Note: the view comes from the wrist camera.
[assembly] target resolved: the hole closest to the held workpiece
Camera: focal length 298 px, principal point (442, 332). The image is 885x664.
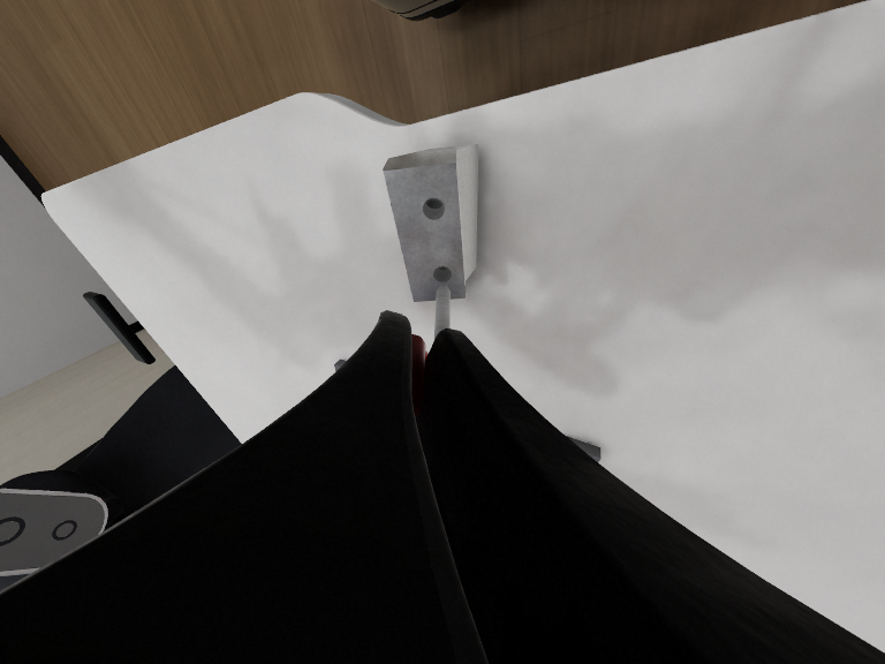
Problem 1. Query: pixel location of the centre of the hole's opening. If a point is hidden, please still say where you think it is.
(442, 274)

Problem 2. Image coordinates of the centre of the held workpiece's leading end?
(443, 286)

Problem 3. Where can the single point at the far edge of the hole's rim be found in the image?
(442, 282)

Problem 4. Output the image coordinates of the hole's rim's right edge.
(451, 274)

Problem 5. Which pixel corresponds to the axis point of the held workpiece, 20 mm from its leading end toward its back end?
(442, 320)

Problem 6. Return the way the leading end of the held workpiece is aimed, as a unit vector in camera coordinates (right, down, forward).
[0.02, -0.77, 0.64]

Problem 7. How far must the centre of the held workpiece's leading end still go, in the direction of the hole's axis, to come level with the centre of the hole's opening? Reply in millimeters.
6.1 mm

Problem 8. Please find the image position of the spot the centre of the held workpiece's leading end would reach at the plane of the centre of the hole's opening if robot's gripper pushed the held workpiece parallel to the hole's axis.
(443, 278)

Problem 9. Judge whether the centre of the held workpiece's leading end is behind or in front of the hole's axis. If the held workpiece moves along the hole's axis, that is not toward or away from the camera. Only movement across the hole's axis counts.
behind

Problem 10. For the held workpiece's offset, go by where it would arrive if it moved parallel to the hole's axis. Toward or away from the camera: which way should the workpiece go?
Toward the camera

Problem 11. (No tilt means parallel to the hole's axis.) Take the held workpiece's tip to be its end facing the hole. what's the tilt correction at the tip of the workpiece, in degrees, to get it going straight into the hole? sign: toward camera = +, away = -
-5°

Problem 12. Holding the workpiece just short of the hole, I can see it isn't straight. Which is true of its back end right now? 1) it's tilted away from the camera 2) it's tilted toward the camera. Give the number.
1
